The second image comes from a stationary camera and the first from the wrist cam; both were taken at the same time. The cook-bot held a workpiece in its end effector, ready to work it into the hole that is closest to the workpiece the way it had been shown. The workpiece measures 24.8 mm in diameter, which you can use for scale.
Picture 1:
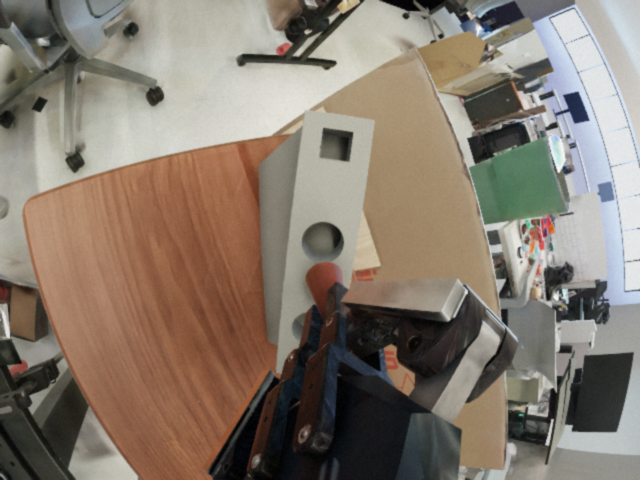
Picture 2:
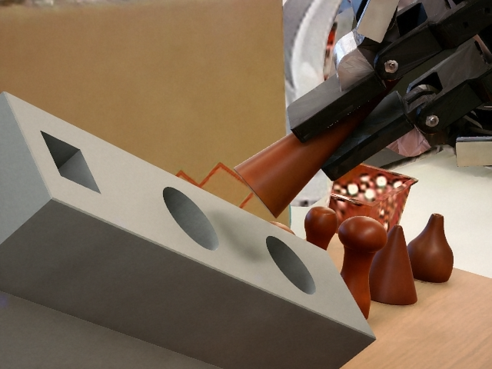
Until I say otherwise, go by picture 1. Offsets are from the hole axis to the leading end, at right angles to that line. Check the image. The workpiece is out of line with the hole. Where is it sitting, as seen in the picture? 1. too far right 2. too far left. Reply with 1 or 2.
1

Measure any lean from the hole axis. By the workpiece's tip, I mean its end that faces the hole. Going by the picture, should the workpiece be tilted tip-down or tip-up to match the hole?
tip-down

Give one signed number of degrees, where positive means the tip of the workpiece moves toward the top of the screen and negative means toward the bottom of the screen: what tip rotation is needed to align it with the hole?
-16

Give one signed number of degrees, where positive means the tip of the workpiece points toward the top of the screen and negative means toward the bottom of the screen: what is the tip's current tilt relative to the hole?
16

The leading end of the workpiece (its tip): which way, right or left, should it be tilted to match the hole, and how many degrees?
Right, 8°

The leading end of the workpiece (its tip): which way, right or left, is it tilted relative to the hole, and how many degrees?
Left, 8°

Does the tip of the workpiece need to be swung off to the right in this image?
Yes.

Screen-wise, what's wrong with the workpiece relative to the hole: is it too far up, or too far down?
It's too far down on the screen.

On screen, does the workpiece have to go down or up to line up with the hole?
Up

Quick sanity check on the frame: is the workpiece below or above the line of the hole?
Below
